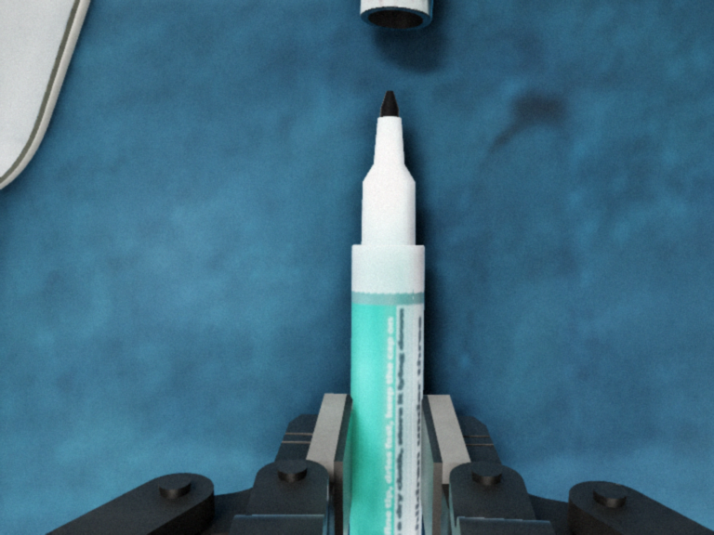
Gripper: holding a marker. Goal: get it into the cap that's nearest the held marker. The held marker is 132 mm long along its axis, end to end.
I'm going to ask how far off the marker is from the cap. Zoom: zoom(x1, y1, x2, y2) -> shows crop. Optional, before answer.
zoom(230, 0, 510, 280)
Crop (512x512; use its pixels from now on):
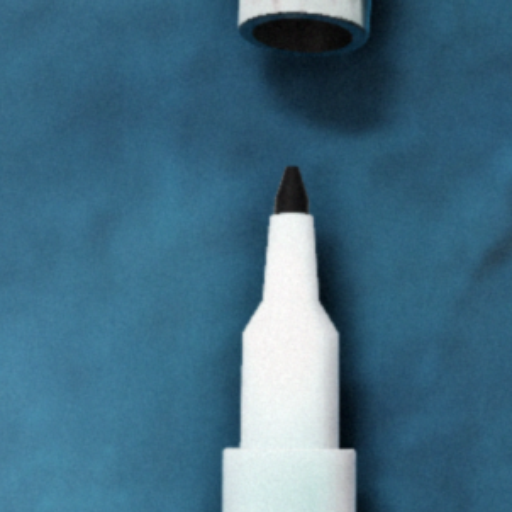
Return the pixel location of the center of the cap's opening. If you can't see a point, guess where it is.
(302, 35)
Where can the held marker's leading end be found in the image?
(292, 167)
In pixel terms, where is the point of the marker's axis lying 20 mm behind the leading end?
(290, 333)
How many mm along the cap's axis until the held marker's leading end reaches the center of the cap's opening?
16.4 mm
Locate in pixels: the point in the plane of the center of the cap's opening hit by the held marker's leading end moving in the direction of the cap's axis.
(302, 30)
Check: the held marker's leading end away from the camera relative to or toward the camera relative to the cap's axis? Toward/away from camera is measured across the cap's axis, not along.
toward
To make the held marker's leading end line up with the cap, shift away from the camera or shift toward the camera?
away
